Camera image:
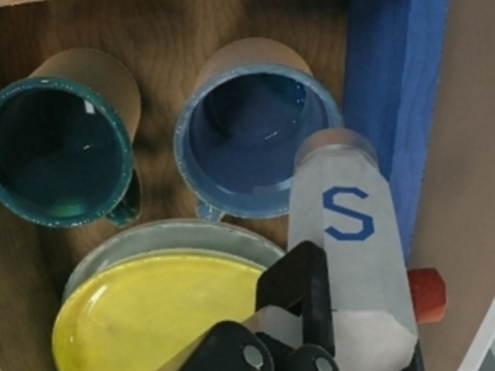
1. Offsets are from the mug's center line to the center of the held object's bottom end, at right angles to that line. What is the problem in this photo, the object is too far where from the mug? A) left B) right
B

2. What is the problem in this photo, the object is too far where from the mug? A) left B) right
B

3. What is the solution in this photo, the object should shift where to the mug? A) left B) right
A

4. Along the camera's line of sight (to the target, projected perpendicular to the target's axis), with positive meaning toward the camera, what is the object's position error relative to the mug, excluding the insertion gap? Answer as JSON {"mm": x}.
{"mm": 2.0}

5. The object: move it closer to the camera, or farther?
Farther

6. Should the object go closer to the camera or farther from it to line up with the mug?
Farther

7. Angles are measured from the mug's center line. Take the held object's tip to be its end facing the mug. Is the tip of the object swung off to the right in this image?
Yes.

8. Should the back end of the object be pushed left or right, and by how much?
Right, 8°

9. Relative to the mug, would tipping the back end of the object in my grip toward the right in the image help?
Yes

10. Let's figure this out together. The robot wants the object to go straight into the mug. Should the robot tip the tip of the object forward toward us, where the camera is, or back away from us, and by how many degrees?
Back away from us, 3 degrees.
